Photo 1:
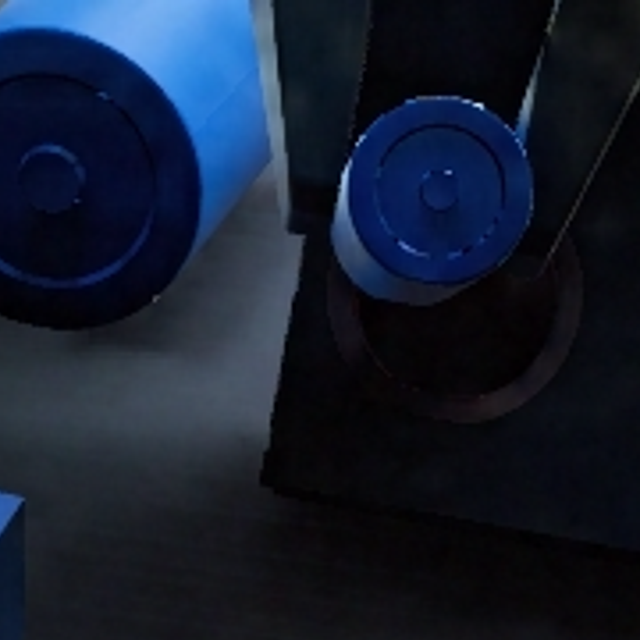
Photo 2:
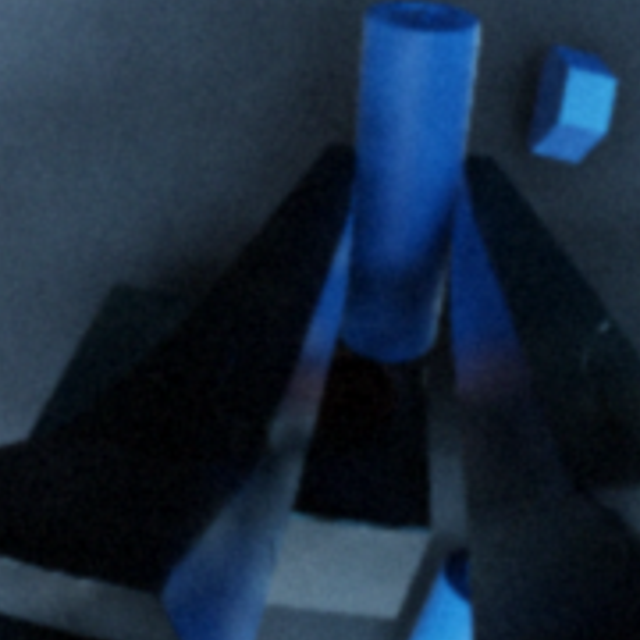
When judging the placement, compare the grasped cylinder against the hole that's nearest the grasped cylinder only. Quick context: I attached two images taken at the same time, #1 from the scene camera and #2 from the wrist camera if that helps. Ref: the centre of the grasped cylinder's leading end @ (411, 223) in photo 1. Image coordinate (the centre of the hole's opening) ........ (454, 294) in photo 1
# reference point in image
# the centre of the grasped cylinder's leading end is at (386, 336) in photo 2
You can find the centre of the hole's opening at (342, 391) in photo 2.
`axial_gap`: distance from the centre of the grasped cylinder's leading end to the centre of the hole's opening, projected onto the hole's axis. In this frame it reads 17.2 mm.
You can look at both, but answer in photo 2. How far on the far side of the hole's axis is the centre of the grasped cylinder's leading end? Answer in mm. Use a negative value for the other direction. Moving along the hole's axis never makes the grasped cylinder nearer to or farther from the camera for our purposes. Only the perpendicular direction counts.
-5

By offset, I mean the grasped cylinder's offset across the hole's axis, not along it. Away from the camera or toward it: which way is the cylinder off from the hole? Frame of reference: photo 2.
toward

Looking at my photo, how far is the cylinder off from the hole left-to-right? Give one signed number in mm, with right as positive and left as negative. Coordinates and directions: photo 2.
+5 mm

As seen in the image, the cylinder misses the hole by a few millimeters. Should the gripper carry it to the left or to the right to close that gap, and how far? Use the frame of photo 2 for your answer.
To the left, 5 mm

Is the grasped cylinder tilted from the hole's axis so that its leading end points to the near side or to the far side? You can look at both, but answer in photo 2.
far side

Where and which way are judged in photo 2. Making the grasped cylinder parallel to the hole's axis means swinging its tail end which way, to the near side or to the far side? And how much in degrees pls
far side, 2 degrees

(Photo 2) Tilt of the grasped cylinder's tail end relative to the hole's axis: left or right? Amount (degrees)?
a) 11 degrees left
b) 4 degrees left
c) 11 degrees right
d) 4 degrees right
b

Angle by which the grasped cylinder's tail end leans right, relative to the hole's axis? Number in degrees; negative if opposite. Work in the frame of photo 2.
-4
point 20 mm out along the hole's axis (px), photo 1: (450, 290)
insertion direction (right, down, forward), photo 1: [0.03, -0.03, 1.00]
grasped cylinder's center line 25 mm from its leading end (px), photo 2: (404, 193)
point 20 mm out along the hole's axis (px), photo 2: (361, 298)
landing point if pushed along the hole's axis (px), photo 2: (367, 415)
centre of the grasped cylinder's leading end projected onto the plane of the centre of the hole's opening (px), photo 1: (417, 229)

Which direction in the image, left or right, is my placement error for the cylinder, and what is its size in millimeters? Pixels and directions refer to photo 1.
Left, 3 mm

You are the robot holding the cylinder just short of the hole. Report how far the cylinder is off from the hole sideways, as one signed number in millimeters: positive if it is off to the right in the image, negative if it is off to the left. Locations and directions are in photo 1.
-3 mm
